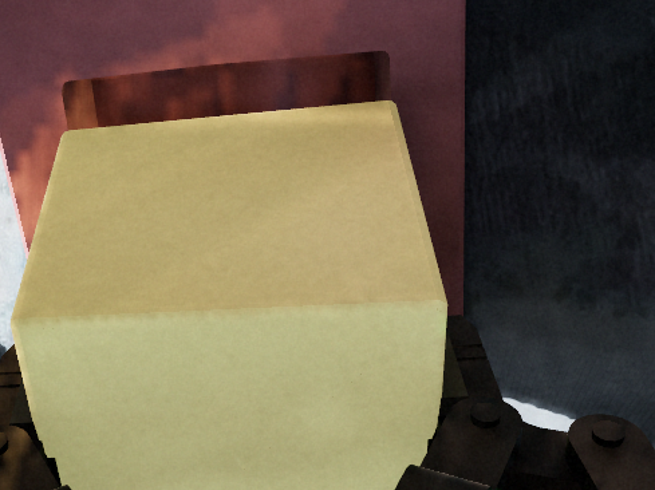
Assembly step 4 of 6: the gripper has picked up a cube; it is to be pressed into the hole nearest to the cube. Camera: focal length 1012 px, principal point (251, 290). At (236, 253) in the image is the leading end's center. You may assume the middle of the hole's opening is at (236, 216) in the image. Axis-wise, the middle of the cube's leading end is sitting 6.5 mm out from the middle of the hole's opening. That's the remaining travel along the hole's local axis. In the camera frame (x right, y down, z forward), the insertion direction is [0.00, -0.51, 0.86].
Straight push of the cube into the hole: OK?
No. Tilt the cube's rear end 5° toward the viewer, pivoting on its leading end. Move the cube 6.3 mm toward the viewer. Then guide it straight in.

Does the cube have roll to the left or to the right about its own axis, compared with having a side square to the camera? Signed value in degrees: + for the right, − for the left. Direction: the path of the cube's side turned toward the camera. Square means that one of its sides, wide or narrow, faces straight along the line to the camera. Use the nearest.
-3
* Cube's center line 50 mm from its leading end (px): (240, 397)
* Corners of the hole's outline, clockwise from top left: (49, 80), (389, 47), (398, 334), (108, 358)
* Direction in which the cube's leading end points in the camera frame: [-0.03, -0.59, 0.81]
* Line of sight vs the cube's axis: 34°
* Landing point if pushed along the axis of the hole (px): (236, 240)
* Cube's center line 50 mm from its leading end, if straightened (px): (233, 378)
